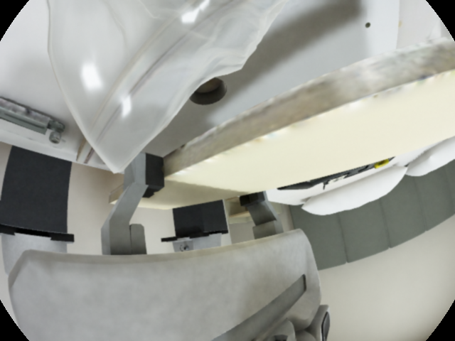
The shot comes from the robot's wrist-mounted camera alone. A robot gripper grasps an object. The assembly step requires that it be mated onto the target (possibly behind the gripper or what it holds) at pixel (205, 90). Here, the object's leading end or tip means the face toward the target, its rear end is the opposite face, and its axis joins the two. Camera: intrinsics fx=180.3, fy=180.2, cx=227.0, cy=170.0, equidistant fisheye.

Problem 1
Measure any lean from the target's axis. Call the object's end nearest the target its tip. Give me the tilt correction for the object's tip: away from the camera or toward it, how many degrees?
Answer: Away from the camera, 2°

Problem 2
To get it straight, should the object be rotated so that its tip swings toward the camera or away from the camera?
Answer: Away from the camera

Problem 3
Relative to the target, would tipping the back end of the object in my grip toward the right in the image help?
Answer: Yes

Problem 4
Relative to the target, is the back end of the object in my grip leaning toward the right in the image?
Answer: No

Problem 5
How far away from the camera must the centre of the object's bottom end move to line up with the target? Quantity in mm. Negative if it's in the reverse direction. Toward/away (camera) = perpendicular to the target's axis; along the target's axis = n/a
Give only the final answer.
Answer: +0.2
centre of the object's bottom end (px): (242, 161)
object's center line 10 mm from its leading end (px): (243, 178)
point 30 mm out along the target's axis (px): (210, 120)
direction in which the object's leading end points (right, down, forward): [-0.06, -0.95, 0.30]
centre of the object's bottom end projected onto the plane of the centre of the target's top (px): (223, 86)
